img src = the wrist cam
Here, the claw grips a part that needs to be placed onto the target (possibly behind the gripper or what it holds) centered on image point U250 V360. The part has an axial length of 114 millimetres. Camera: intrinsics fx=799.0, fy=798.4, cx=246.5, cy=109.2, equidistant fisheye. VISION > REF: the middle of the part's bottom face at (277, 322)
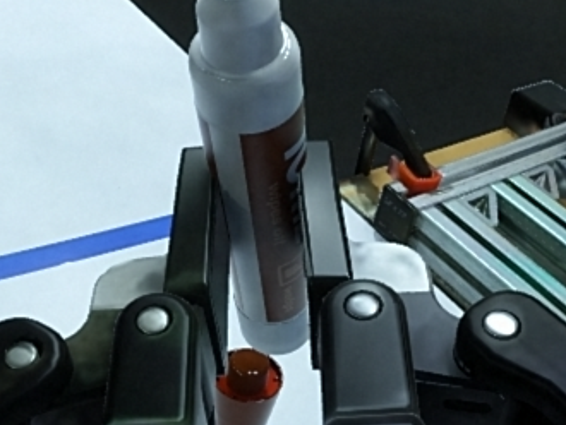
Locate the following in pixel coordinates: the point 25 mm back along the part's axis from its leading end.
(270, 270)
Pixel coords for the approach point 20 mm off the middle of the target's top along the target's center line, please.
(260, 304)
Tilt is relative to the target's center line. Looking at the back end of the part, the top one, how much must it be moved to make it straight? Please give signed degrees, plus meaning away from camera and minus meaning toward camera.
+20°
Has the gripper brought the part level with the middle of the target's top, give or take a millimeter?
no
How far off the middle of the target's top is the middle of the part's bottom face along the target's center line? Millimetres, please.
15 mm
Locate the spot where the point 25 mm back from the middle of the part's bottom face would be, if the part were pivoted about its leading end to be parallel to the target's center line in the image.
(292, 243)
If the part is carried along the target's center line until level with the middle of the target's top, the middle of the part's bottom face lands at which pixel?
(269, 361)
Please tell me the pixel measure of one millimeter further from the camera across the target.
2.9
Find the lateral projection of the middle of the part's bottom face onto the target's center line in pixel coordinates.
(257, 320)
